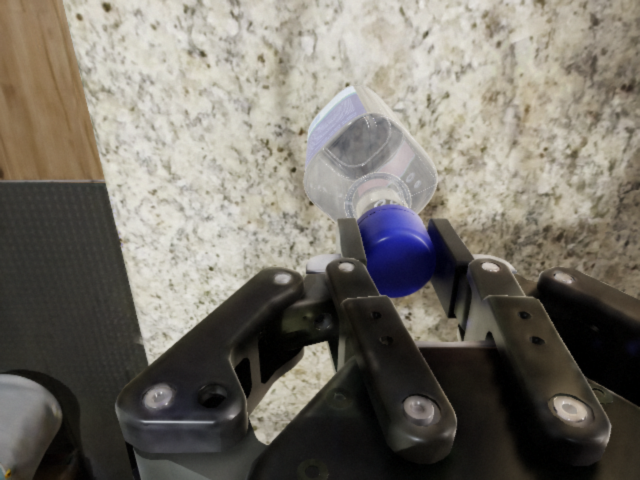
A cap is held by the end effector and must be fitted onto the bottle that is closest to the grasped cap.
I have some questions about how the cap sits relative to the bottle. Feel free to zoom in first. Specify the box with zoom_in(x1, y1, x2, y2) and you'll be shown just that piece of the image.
zoom_in(330, 170, 460, 300)
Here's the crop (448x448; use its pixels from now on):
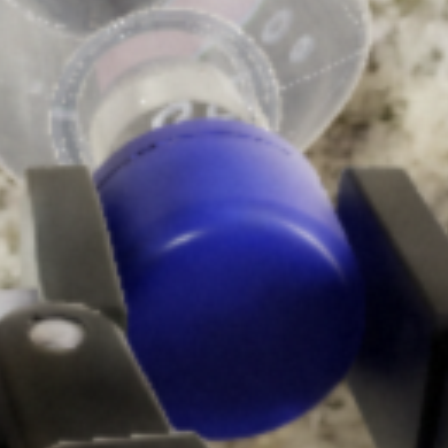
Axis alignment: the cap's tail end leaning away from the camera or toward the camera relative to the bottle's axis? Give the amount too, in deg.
away, 3°
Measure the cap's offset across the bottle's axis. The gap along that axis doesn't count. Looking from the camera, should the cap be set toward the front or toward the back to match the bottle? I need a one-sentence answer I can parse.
It should be set toward the back.
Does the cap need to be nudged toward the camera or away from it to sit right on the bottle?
Away from it
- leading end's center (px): (198, 235)
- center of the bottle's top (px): (184, 179)
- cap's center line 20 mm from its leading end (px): (227, 328)
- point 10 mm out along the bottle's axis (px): (195, 213)
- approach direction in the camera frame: [0.00, -0.45, 0.89]
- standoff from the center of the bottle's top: 18.9 mm
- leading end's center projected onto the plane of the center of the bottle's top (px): (177, 169)
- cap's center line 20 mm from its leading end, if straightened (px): (225, 321)
